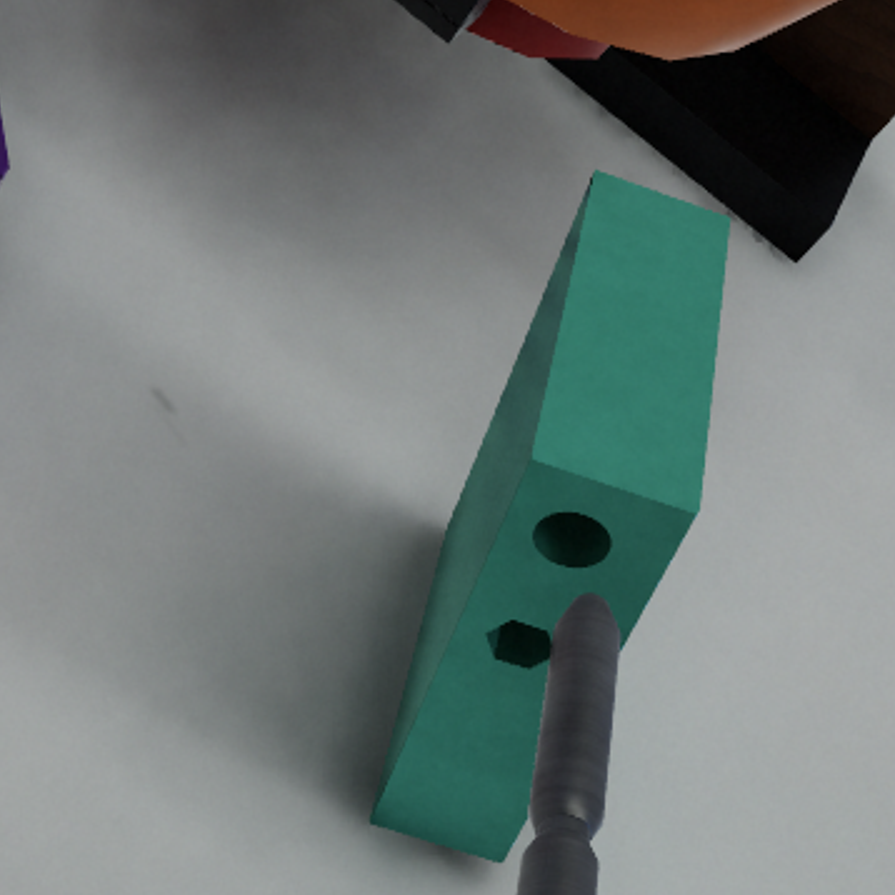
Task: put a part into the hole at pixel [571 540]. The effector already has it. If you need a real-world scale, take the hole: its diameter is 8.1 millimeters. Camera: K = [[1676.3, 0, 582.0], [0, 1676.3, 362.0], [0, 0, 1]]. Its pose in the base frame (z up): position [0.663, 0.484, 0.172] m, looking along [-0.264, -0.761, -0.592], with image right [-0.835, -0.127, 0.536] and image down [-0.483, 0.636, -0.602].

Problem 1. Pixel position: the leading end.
(590, 605)
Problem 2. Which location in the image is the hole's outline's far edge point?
(567, 567)
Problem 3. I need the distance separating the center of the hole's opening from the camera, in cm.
17.2 cm
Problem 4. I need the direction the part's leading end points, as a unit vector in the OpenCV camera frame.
[0.08, -0.55, 0.83]
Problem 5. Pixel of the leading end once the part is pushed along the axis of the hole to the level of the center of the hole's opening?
(611, 478)
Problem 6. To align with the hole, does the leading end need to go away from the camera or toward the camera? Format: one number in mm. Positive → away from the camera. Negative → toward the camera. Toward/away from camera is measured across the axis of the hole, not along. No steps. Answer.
9.6
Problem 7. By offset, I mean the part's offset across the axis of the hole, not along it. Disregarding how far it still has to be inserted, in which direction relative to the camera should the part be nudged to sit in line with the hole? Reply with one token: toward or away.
away
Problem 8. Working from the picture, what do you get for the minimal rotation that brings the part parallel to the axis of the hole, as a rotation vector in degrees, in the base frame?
[-7, 0, 1]
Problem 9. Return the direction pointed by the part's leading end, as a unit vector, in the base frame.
[-0.02, -0.99, -0.11]
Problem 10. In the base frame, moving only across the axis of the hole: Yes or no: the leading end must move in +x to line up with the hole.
no
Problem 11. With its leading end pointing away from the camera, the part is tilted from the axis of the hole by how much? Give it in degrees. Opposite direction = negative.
6
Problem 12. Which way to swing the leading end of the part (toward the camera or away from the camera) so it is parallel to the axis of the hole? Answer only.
toward
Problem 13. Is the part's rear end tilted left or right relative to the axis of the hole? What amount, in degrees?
right, 2°
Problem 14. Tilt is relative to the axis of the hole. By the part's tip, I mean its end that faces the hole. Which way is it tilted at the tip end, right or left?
left
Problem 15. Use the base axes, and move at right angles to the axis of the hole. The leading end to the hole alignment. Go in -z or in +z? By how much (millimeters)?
-z, 9.9 mm
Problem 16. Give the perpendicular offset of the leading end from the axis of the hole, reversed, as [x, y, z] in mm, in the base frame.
[-1.6, 0.0, -9.9]
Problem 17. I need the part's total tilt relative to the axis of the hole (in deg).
7°
